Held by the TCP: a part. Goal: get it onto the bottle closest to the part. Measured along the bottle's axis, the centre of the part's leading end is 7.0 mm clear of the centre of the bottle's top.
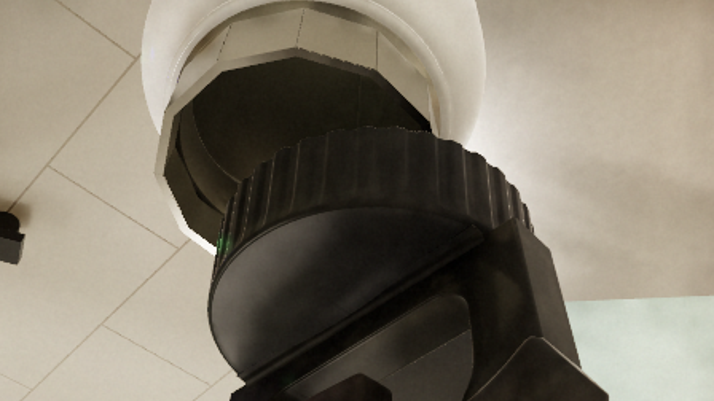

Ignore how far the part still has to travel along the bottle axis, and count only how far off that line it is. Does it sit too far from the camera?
Yes.

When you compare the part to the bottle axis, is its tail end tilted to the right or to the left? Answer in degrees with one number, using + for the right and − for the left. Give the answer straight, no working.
+1

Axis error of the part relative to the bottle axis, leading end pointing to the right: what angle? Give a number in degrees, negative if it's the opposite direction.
-1

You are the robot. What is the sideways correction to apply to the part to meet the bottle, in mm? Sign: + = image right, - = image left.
-18.5 mm

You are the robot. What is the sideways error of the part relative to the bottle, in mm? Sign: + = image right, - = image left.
+18.5 mm

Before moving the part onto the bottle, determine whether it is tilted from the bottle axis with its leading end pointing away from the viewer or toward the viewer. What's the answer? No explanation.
toward

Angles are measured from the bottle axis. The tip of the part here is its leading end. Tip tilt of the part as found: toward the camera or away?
As found, the tip is tilted 4° toward the camera.

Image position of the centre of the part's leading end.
(378, 252)

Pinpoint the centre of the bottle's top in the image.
(299, 179)

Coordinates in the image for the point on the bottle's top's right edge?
(442, 191)

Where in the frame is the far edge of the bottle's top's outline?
(294, 285)

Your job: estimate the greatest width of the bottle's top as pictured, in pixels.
289

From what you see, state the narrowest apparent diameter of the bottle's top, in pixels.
233

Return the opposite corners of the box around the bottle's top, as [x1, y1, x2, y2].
[154, 50, 440, 284]

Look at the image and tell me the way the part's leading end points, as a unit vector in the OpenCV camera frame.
[-0.01, -0.65, 0.76]

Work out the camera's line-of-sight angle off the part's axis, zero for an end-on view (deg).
44

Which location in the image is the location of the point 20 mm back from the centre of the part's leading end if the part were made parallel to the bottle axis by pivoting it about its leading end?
(376, 316)

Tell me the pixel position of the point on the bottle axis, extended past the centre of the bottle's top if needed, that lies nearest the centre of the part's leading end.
(296, 198)

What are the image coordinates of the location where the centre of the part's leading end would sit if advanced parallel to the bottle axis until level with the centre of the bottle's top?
(378, 232)
